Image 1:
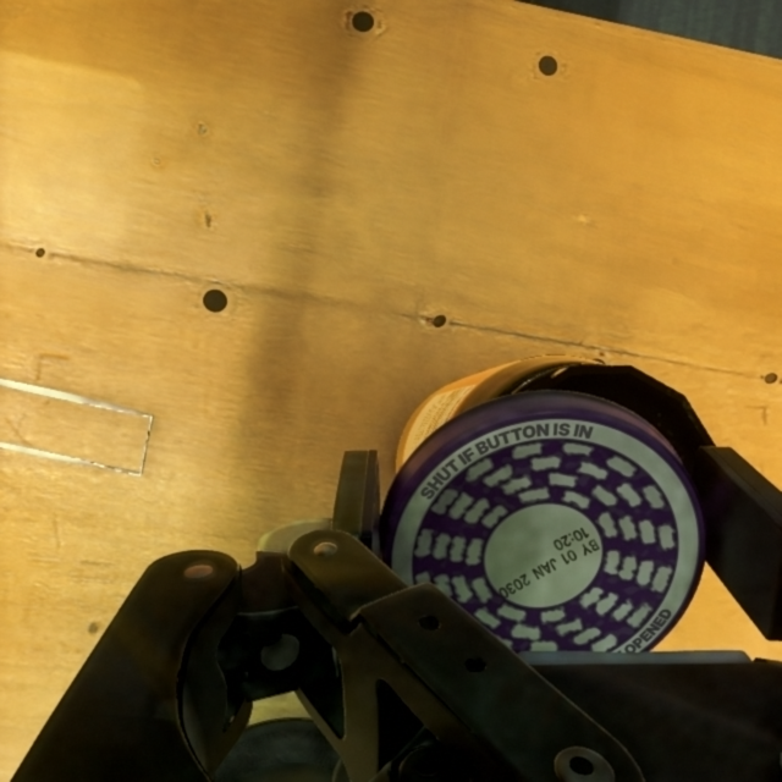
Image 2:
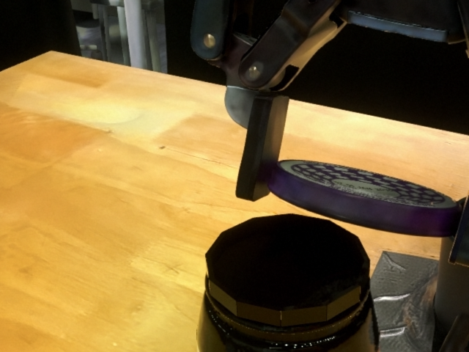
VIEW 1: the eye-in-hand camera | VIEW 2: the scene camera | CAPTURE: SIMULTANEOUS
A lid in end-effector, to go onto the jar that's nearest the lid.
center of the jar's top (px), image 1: [606, 485]
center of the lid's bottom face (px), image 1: [536, 539]
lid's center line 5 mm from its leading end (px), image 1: [541, 551]
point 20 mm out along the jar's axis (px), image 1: [642, 490]
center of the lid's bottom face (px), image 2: [360, 207]
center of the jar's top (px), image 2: [286, 257]
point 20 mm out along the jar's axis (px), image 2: [285, 211]
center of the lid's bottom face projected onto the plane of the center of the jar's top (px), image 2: [358, 256]
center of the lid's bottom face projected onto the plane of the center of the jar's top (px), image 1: [509, 528]

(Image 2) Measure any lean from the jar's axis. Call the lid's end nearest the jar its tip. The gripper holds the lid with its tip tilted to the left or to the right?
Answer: The tip is tilted to the left.

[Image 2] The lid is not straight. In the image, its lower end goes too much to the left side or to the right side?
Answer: left

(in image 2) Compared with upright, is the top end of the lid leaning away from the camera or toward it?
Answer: away
